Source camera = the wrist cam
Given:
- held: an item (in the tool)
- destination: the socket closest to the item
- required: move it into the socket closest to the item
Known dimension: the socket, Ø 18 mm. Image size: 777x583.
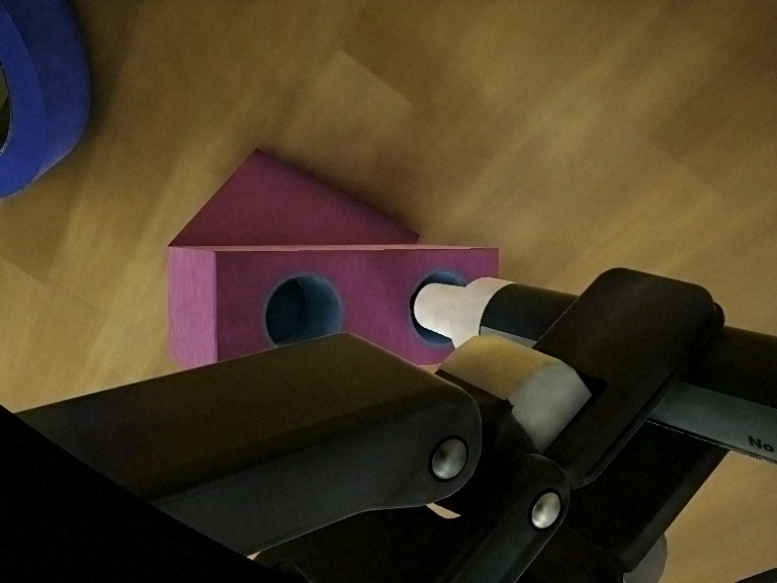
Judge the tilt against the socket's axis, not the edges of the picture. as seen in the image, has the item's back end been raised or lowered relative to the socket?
it's been lowered.
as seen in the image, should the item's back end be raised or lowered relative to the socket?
it should be raised.
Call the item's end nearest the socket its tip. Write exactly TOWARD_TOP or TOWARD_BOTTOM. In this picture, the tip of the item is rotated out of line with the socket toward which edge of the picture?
TOWARD_TOP
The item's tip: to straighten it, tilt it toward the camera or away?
Away, by 9°.
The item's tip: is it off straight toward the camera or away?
Toward, by 9°.
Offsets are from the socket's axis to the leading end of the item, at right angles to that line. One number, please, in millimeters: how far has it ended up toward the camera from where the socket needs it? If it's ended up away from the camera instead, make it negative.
+12.1 mm
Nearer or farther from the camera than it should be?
nearer
